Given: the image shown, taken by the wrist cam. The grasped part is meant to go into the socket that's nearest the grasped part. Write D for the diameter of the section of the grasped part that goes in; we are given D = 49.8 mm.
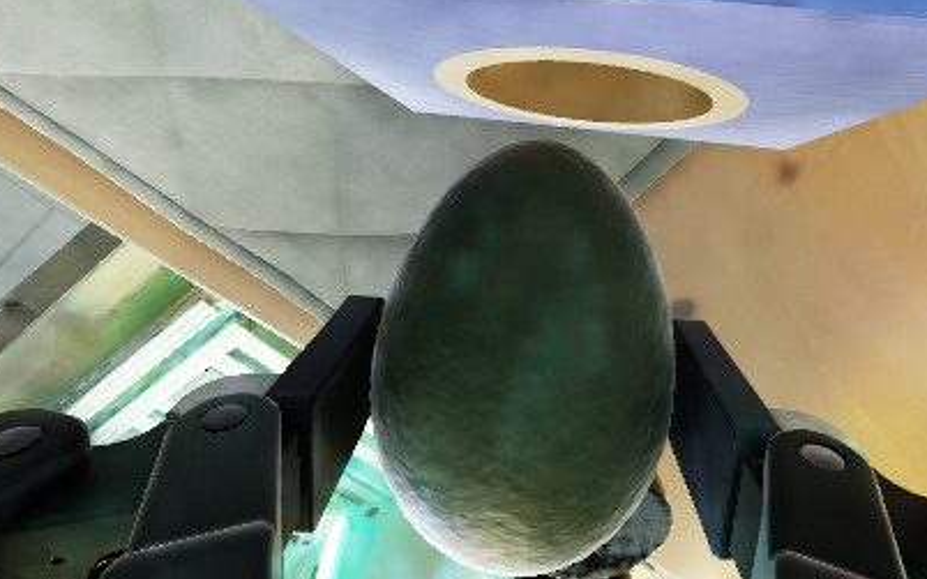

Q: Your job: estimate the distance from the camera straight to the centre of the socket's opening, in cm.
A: 11.3 cm

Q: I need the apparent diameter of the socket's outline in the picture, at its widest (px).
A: 248

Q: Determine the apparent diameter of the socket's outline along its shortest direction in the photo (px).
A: 59

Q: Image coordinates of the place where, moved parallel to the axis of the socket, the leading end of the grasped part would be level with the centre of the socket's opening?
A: (551, 92)

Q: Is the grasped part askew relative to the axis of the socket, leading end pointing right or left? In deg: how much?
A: 1° left

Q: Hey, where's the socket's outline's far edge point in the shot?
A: (580, 120)

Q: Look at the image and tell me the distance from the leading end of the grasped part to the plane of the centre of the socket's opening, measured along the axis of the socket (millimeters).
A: 10

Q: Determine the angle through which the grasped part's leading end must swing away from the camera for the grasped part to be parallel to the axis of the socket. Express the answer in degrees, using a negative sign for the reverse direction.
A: +1

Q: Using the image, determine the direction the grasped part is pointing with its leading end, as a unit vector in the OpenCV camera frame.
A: [0.10, -0.99, 0.04]

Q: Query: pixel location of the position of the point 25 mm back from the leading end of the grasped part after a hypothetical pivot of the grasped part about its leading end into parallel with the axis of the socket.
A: (531, 260)

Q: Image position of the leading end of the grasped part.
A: (546, 138)

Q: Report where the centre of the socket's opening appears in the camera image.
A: (586, 98)
